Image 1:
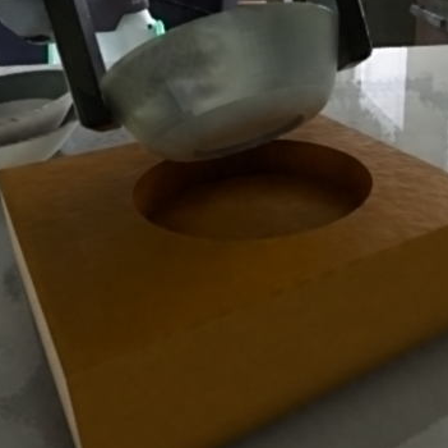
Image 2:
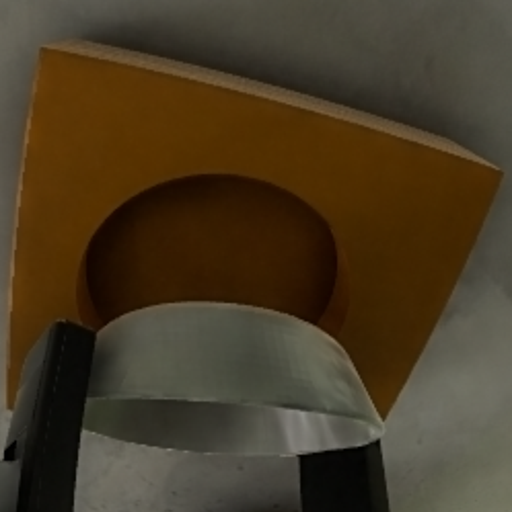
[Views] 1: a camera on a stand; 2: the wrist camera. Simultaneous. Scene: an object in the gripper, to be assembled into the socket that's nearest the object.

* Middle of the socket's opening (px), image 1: (254, 180)
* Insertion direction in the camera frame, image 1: [0.01, 0.92, 0.40]
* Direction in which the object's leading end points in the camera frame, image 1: [0.34, 0.93, -0.10]
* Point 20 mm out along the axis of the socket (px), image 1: (251, 113)
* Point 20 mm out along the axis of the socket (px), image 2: (219, 354)
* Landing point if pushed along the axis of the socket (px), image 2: (218, 305)
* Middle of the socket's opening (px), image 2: (214, 305)
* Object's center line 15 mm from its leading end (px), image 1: (231, 87)
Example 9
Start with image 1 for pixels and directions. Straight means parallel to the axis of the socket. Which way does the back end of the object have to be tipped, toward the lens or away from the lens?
Toward the lens
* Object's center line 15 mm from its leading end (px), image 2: (217, 402)
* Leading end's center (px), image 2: (222, 337)
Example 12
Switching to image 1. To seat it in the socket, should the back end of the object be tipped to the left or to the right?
right
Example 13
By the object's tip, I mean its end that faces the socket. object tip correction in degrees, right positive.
-16
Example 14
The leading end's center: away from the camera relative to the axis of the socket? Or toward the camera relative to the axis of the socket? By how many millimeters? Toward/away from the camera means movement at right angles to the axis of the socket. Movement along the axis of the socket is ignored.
Toward, 0.4 mm
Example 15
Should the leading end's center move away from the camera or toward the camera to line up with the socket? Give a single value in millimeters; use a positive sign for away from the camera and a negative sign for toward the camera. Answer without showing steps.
0.4
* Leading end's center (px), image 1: (249, 137)
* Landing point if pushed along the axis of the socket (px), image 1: (251, 180)
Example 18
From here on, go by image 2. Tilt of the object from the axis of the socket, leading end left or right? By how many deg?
Right, 9°
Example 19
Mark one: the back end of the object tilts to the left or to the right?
left
